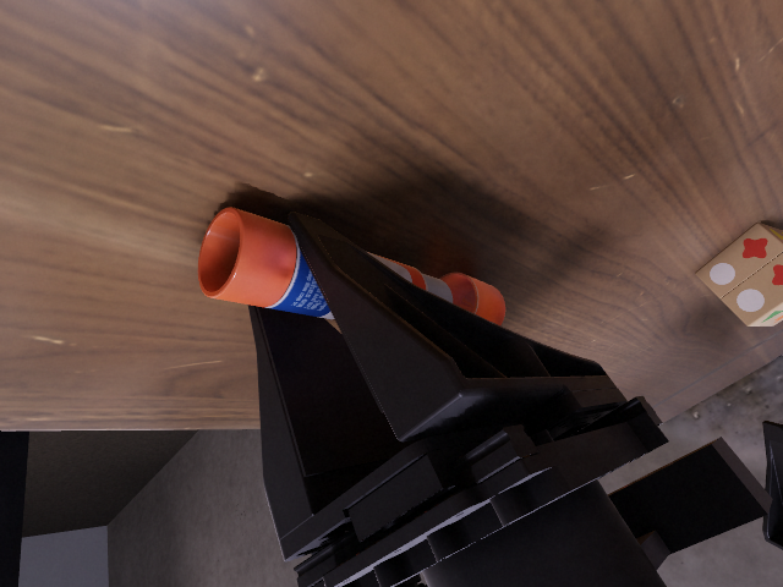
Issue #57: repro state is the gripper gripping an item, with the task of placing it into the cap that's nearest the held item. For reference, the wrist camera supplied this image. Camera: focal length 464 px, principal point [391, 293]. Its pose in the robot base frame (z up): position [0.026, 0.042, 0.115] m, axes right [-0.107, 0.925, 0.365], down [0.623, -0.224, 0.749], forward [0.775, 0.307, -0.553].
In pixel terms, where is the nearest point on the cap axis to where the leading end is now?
[437, 297]
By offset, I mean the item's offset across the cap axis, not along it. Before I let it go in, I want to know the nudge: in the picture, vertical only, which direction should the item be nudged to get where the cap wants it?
Up
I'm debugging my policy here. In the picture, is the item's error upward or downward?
Downward
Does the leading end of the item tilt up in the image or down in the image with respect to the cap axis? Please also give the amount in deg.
up, 1.4 degrees
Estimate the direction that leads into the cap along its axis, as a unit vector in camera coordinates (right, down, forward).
[0.67, 0.20, 0.71]
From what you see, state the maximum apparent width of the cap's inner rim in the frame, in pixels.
57 px
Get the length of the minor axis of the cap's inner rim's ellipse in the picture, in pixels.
45 px
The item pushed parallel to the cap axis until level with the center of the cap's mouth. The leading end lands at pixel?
[444, 309]
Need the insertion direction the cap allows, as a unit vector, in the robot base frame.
[0.60, 0.80, 0.00]
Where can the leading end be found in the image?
[430, 305]
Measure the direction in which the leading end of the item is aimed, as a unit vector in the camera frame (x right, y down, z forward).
[0.68, 0.18, 0.71]
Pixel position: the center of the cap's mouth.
[451, 302]
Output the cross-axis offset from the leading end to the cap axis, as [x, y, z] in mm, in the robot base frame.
[-3.8, 2.9, -0.5]
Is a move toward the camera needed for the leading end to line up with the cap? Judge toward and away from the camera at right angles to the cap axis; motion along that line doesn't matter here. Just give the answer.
yes
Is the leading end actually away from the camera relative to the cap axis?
yes
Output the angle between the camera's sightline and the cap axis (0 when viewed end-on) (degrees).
37.4 degrees
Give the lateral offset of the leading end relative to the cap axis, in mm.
5 mm
